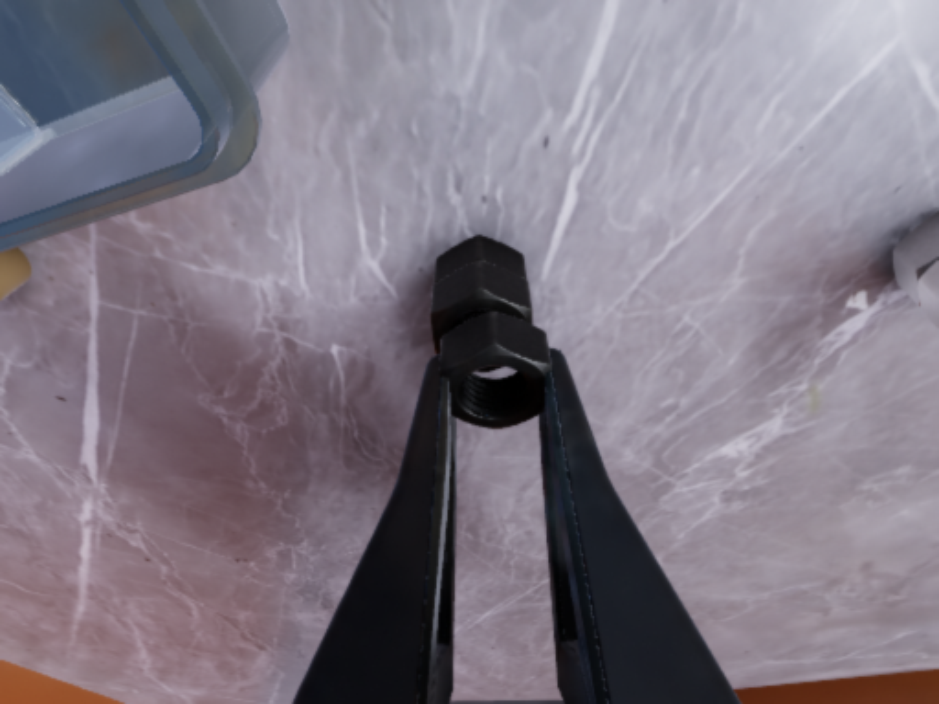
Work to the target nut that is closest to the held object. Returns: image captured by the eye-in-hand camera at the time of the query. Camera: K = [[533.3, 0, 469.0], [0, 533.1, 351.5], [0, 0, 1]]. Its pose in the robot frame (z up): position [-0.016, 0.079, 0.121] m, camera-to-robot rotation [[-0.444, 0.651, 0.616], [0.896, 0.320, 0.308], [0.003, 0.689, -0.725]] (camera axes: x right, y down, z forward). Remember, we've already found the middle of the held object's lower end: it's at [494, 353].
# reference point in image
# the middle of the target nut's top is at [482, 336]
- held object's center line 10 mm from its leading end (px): [495, 384]
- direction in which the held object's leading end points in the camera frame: [0.00, -0.68, 0.74]
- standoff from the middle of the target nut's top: 3.6 mm
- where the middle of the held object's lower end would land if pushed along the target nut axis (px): [493, 342]
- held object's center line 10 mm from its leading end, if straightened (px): [496, 384]
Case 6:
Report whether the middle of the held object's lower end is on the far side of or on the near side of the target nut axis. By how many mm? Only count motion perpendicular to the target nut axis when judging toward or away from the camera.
far side, 2.1 mm
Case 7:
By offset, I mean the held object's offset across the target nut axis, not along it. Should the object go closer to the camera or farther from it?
Closer
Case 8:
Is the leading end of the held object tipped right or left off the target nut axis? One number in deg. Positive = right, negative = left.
0
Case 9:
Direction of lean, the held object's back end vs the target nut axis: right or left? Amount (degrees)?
0 degrees
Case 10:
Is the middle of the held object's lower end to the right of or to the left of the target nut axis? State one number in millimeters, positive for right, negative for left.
+2.6
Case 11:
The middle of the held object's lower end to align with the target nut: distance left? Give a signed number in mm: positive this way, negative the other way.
+2.6
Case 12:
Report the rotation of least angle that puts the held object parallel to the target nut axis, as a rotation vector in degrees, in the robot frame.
[-1, 1, 0]
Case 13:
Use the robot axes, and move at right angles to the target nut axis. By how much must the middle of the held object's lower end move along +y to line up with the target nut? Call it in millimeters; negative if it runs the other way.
-3.3
